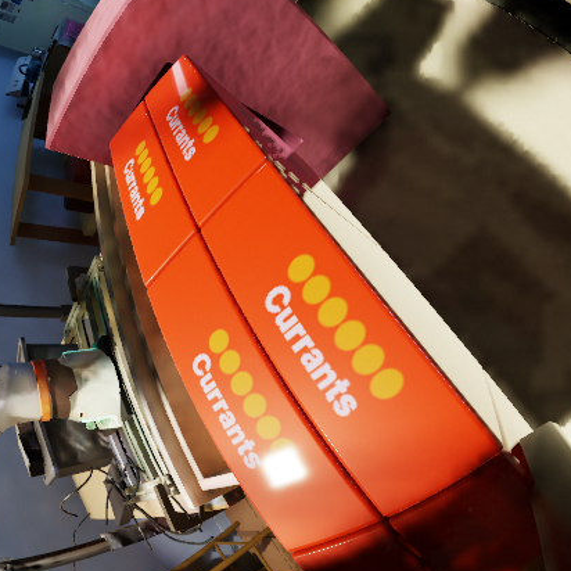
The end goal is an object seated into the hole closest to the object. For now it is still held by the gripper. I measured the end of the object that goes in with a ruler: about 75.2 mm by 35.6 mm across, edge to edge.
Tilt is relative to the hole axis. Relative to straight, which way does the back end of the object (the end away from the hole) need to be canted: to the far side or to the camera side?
Far side
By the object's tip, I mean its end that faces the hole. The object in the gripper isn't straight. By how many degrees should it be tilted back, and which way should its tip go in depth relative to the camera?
4°, tip toward the camera
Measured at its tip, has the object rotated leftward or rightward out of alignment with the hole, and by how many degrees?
Leftward, 4°
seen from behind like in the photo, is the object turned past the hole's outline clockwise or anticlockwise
clockwise
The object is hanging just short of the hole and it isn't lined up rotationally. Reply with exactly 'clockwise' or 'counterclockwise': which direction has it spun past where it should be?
clockwise
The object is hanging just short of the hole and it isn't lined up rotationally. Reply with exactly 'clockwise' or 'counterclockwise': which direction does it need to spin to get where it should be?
counterclockwise
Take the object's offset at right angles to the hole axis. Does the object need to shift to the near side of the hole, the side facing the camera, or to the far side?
far
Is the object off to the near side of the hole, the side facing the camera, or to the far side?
near
